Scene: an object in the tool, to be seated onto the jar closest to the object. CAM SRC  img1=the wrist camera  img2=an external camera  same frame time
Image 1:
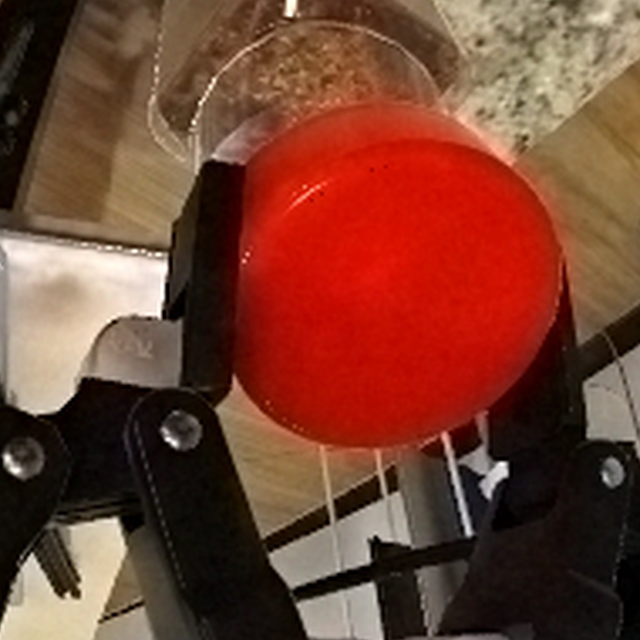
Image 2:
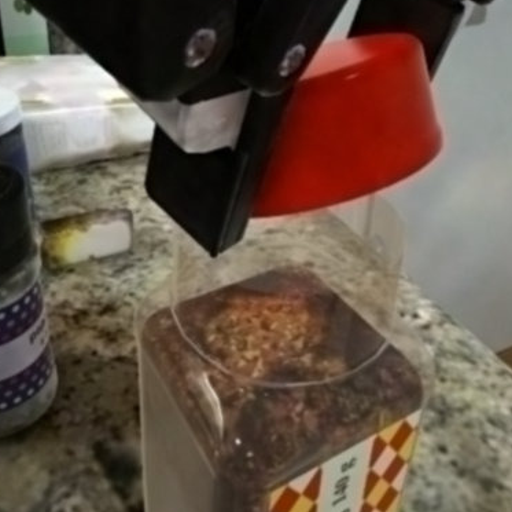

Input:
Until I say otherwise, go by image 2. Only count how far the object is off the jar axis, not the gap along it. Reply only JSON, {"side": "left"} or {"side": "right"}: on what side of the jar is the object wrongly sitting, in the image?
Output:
{"side": "right"}
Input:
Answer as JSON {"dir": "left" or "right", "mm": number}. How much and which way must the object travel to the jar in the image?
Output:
{"dir": "left", "mm": 3.3}
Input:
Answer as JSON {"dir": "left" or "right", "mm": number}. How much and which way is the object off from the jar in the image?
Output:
{"dir": "right", "mm": 3.3}
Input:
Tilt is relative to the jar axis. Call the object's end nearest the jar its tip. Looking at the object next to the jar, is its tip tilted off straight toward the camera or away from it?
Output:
Its tip is tilted off toward the camera.
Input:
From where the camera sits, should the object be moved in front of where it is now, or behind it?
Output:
in front
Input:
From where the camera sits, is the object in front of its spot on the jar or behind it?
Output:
behind
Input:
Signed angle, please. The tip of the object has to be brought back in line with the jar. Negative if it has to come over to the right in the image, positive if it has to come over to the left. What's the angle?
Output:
17°
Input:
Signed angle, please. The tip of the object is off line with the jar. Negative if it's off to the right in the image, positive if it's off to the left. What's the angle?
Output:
-17°
